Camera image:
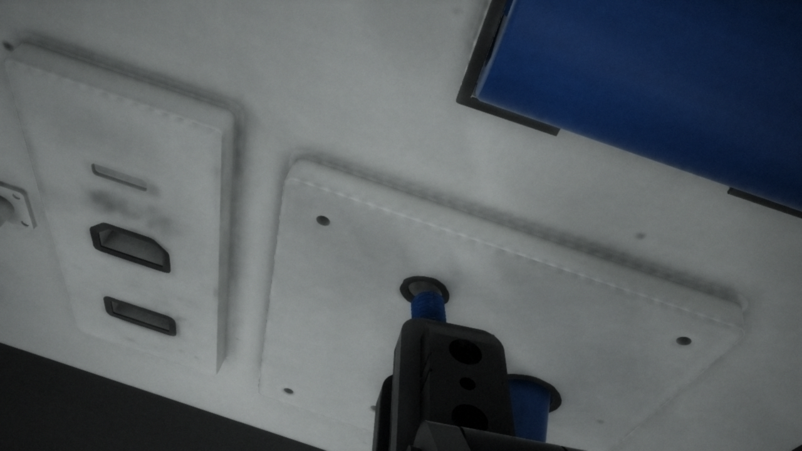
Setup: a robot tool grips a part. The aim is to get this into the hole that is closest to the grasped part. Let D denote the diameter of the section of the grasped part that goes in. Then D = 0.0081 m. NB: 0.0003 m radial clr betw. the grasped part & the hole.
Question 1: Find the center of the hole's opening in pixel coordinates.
[424, 292]
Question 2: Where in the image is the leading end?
[427, 302]
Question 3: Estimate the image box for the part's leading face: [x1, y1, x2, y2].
[410, 290, 443, 314]
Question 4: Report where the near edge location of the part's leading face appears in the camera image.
[429, 289]
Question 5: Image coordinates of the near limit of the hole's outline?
[427, 282]
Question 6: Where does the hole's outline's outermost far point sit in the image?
[422, 302]
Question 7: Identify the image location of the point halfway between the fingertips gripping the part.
[437, 389]
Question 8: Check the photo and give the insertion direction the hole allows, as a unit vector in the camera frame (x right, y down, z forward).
[0.23, -0.71, 0.66]
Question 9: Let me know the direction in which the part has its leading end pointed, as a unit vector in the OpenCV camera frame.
[-0.03, -0.59, 0.81]
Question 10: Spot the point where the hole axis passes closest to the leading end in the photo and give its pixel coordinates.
[420, 307]
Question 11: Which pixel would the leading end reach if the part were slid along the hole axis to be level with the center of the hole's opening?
[431, 287]
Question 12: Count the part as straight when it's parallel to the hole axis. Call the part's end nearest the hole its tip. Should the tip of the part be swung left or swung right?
It should be swung right.
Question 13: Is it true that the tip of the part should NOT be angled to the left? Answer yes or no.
yes
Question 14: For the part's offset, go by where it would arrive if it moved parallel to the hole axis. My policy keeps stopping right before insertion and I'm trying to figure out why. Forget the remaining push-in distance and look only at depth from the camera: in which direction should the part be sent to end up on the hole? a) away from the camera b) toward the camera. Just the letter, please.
a
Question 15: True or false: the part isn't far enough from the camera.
True
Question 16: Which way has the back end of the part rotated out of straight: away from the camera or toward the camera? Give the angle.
Toward the camera, 13°
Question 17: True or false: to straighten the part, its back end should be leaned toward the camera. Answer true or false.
false
